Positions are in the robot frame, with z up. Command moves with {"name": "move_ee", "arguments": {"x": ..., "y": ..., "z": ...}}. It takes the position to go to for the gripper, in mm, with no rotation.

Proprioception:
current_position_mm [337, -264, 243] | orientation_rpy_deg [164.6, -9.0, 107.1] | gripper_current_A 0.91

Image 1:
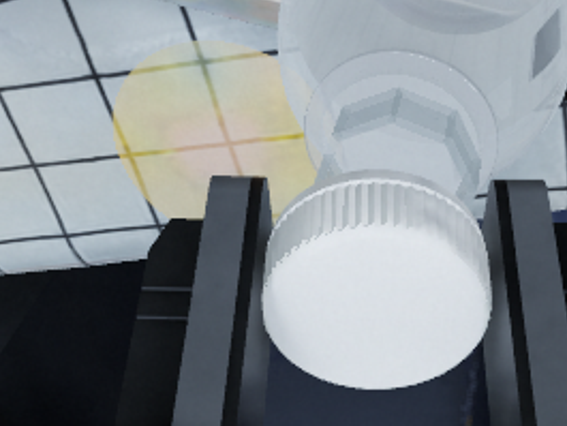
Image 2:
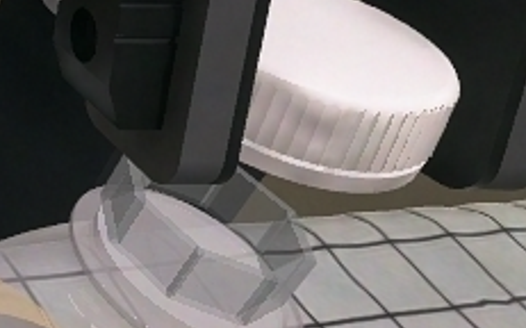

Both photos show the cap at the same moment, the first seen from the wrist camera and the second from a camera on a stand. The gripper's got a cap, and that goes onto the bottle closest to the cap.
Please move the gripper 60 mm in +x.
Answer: {"name": "move_ee", "arguments": {"x": 397, "y": -264, "z": 243}}
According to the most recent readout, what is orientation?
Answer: [164.6, -9.0, 107.1]
